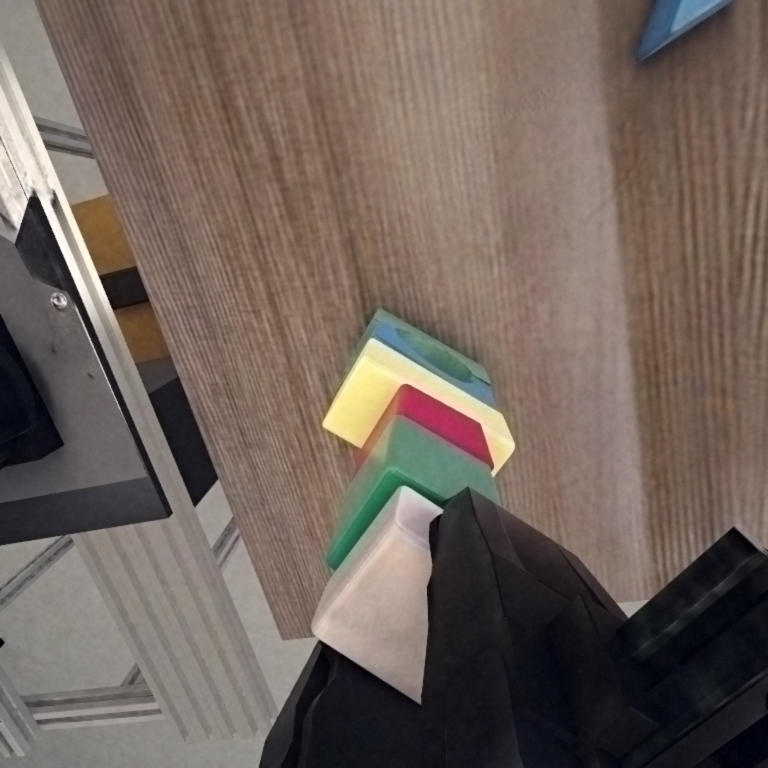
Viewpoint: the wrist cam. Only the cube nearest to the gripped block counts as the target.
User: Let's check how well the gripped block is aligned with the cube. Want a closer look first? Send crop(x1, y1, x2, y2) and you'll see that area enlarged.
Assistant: crop(260, 300, 670, 710)
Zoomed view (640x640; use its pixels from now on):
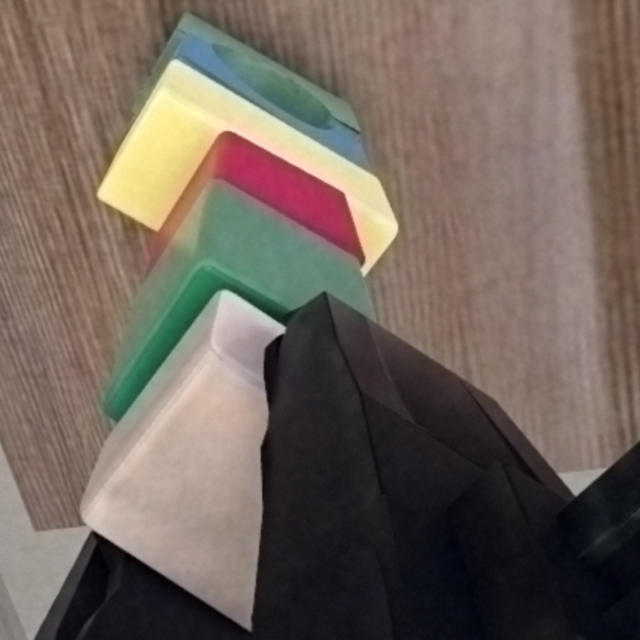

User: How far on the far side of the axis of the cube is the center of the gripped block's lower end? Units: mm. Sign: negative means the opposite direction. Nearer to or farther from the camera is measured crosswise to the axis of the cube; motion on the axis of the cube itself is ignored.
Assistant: 3

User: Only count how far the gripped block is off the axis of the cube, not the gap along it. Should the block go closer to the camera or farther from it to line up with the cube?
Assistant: Closer

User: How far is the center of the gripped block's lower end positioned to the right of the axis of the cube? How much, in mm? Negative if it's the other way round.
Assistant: 2

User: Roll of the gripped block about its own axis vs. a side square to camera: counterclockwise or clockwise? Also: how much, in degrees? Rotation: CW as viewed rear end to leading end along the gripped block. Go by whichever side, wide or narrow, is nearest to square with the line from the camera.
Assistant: 29° clockwise

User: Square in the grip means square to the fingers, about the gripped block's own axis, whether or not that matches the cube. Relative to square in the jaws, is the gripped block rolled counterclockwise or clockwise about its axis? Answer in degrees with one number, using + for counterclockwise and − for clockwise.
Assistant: 1

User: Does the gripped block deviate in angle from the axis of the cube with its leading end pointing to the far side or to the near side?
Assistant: far side

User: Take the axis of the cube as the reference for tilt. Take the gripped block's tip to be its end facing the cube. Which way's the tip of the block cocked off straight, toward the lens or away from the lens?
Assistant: Away

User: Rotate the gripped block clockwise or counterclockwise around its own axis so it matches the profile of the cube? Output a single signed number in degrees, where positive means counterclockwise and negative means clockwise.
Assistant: 2

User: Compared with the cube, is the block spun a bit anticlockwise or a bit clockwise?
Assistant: clockwise

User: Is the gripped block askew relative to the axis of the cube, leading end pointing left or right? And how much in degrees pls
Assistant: 4° right
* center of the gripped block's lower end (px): (257, 425)
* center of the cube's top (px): (241, 392)
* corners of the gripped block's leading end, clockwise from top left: (221, 281), (423, 413), (290, 556), (106, 436)
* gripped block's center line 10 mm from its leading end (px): (252, 480)
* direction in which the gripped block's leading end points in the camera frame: [0.15, -0.26, 0.95]
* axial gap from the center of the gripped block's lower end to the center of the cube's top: 3 mm
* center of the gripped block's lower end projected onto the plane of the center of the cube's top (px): (257, 409)
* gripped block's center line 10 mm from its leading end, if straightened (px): (257, 485)
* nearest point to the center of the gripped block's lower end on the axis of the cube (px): (240, 407)
